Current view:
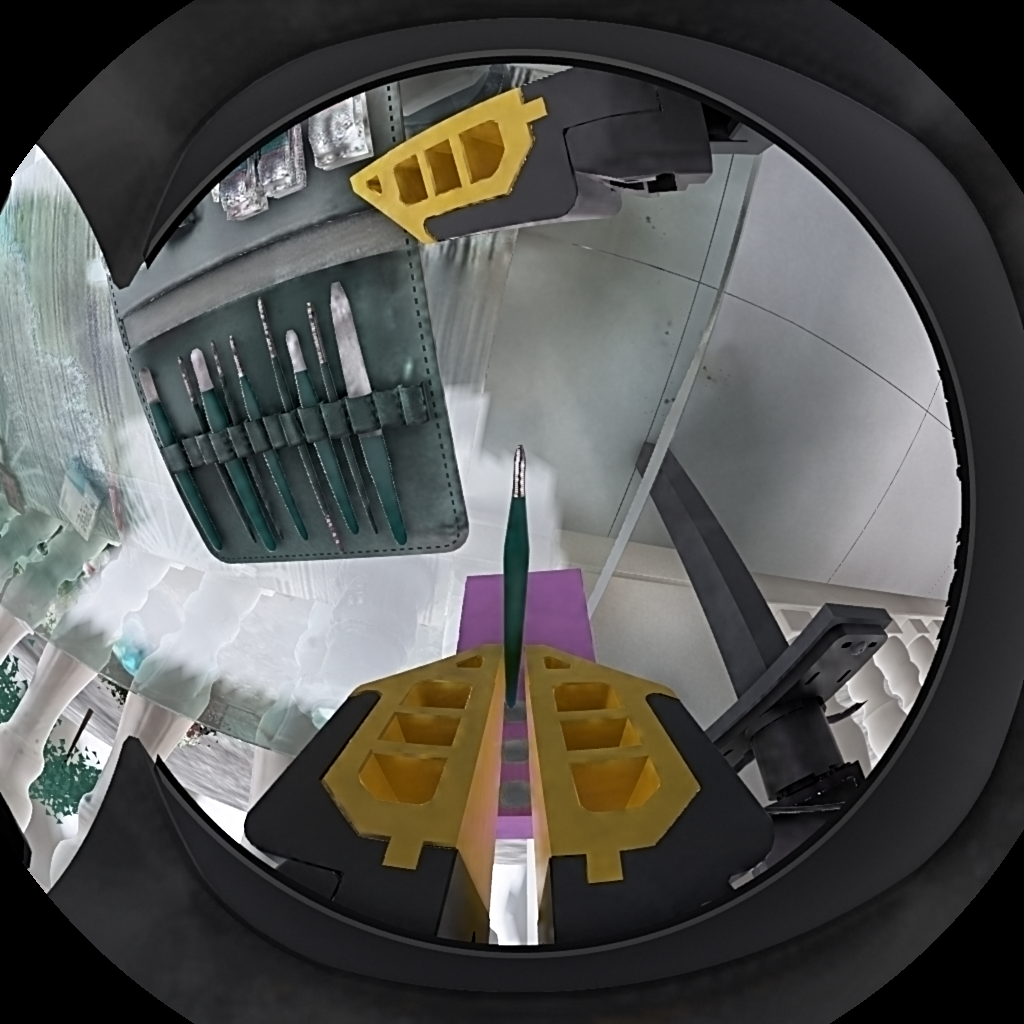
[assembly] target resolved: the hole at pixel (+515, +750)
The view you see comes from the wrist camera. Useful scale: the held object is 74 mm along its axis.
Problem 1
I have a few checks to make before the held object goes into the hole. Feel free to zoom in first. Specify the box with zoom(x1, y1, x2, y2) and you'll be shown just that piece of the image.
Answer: zoom(380, 610, 570, 800)
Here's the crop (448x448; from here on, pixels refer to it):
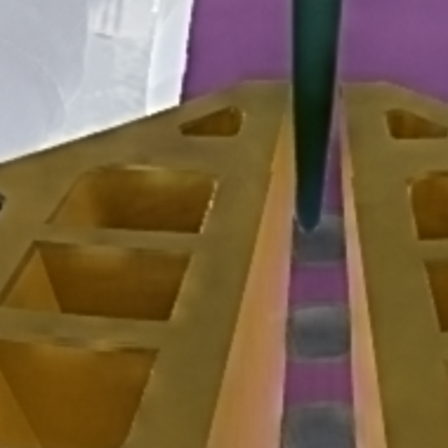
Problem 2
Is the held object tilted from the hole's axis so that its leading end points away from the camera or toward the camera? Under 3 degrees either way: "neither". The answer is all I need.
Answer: neither
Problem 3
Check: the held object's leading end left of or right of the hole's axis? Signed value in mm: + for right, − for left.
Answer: 1.5
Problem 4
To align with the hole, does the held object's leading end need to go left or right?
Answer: left
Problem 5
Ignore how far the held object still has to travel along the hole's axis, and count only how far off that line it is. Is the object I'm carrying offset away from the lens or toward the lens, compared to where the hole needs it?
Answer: It's offset away from the lens.
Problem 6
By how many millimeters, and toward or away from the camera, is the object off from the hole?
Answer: 6.4 mm away from the camera.
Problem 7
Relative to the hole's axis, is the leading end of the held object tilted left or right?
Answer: left
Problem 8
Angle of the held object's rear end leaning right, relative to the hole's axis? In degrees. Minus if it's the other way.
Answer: 8
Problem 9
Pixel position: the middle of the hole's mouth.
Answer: (320, 331)
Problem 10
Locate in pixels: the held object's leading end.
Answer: (308, 228)
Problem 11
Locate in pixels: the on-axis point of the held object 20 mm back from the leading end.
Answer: (312, 123)
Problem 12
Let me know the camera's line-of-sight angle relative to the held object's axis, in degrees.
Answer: 33
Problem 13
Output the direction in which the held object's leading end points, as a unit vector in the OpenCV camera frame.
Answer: [-0.03, 0.86, 0.50]
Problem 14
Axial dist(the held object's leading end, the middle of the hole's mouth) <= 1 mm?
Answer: no
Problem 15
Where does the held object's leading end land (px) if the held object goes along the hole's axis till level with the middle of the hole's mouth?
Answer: (321, 286)
